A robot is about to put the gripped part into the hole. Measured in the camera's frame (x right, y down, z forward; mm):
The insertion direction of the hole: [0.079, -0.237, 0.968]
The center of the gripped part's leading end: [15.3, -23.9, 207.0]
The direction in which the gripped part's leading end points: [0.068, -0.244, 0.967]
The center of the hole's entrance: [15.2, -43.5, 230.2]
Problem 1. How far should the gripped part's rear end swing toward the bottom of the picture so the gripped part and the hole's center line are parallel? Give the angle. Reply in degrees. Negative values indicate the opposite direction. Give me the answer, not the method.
0

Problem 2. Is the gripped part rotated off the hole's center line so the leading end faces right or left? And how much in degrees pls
1 degree left

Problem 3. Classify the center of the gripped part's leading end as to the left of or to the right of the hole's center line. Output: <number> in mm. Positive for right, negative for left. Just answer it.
2

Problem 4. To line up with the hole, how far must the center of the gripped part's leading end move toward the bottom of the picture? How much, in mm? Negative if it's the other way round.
-14
